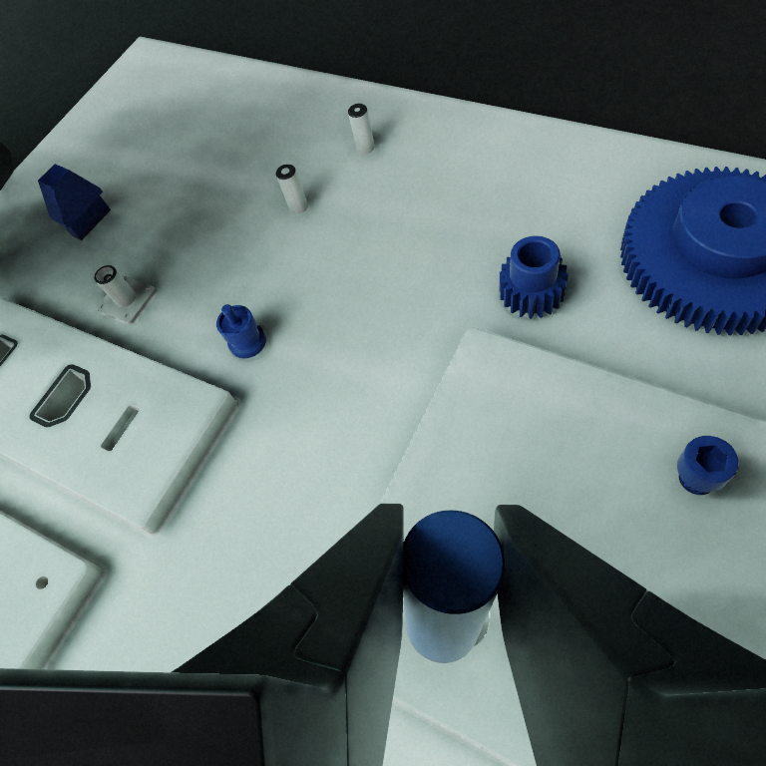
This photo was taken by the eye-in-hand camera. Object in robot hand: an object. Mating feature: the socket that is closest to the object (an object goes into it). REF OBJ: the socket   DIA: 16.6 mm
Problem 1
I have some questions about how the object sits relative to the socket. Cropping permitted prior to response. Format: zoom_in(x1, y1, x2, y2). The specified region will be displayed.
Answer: zoom_in(320, 480, 580, 740)
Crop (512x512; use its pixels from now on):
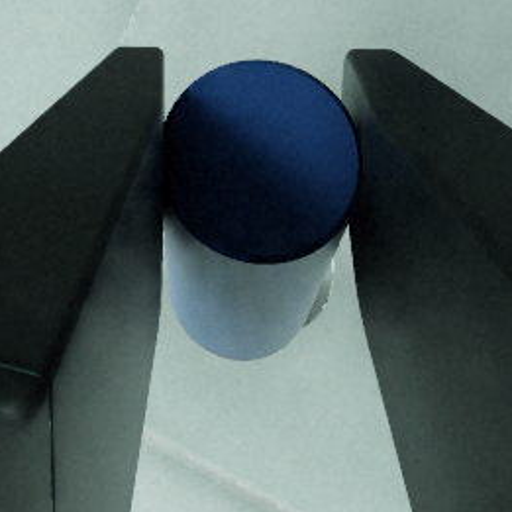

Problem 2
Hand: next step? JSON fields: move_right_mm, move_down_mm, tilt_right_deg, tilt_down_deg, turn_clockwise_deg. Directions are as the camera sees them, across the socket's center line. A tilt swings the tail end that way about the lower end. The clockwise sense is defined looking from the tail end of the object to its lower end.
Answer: {"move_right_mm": 1.9, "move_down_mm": -5.5, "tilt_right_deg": -6, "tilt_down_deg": 3, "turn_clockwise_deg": 0}

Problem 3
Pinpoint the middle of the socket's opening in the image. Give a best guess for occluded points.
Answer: x=267, y=265

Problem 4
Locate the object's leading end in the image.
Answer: x=240, y=283

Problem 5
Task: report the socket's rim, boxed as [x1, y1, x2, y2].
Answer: [201, 199, 333, 336]

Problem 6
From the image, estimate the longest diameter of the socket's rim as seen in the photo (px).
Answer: 139

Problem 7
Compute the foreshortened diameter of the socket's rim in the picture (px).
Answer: 129

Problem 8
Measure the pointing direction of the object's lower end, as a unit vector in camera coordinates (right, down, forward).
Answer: [0.05, 0.52, 0.85]

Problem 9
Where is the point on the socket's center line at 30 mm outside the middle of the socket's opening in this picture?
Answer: x=252, y=222

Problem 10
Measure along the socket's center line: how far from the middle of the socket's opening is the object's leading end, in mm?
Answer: Unclear from nearly end-on: about 15 to 33 mm. A side view would help.

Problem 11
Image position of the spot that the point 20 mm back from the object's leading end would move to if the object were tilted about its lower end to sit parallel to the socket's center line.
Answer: x=225, y=254

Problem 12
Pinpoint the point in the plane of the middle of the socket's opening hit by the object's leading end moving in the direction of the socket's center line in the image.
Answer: x=253, y=311
